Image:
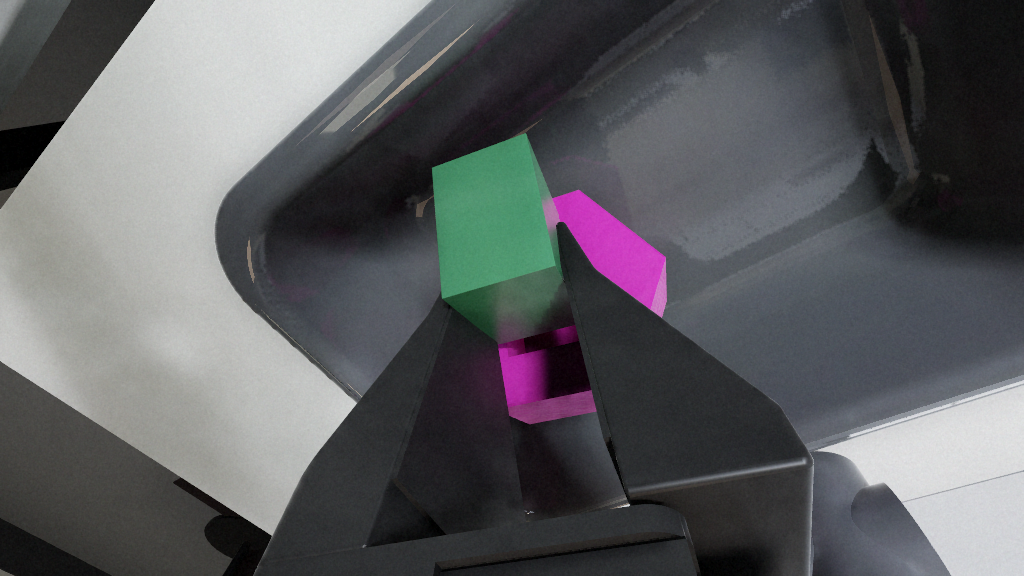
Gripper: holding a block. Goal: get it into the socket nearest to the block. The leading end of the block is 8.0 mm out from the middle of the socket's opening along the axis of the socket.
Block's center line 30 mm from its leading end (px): (495, 224)
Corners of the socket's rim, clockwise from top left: (494, 250), (568, 228), (594, 337), (508, 357)
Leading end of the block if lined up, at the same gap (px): (532, 279)
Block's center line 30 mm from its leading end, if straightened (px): (494, 224)

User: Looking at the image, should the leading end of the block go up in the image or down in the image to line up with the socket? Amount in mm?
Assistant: Down, 1 mm
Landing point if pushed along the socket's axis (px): (536, 286)
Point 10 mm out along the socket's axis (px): (531, 276)
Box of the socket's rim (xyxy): [494, 228, 594, 357]
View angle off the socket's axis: 28.4°

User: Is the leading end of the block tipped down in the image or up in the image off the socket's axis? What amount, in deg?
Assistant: Up, 0.3°

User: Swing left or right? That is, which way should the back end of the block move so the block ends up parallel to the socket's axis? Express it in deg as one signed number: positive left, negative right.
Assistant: 0.5
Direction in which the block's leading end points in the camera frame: [0.32, 0.40, 0.86]

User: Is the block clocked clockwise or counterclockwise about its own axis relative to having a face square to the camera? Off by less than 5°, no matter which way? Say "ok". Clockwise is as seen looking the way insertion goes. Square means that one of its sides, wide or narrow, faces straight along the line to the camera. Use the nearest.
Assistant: Clockwise
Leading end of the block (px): (529, 275)
